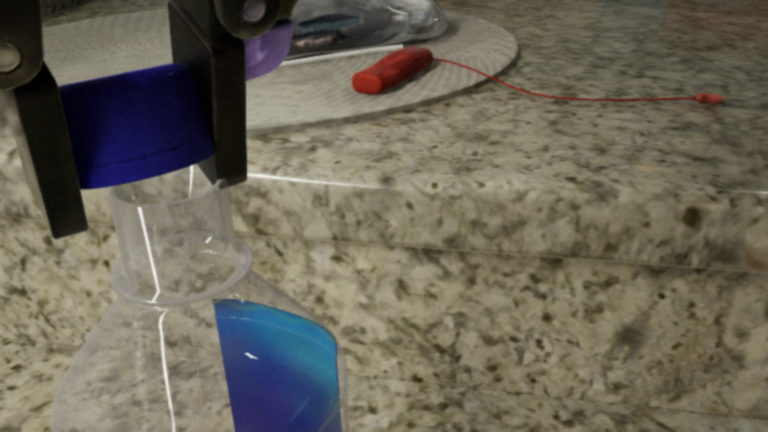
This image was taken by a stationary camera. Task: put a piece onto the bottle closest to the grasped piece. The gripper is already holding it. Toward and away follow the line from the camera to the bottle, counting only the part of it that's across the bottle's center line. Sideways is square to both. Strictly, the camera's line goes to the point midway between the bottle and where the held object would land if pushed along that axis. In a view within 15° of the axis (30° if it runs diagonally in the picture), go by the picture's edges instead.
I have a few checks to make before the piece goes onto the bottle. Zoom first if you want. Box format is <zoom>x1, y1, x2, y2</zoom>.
<zoom>20, 30, 350, 360</zoom>
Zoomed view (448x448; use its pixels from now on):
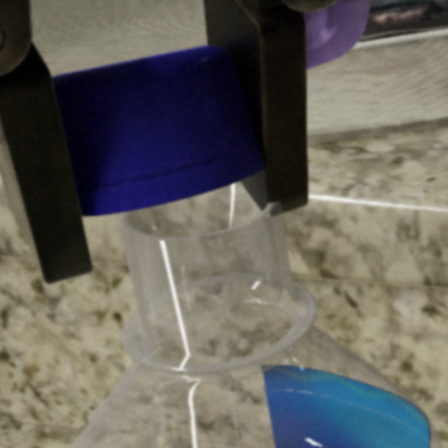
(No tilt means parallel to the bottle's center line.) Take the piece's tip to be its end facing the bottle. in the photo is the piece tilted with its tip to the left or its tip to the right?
right
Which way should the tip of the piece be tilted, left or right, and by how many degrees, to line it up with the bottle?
Left, 5.0 degrees
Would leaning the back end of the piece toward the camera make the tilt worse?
No
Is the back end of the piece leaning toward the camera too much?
No
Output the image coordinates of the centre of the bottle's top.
[200, 207]
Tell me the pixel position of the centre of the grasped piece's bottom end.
[169, 188]
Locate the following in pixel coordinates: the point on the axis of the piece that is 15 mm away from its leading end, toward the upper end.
[141, 93]
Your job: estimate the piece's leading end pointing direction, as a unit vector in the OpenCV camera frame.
[0.19, 0.94, 0.28]
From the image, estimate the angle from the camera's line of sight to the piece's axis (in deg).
82.2°
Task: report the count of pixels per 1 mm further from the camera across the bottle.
2.3
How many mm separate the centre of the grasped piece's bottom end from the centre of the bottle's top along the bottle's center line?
5 mm
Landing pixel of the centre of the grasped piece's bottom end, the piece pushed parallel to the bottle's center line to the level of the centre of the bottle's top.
[175, 215]
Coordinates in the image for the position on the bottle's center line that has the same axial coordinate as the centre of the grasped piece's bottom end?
[195, 180]
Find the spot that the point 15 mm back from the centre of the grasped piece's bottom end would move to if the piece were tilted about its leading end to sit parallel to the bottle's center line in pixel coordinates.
[150, 94]
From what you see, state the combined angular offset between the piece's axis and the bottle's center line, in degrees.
13.5°
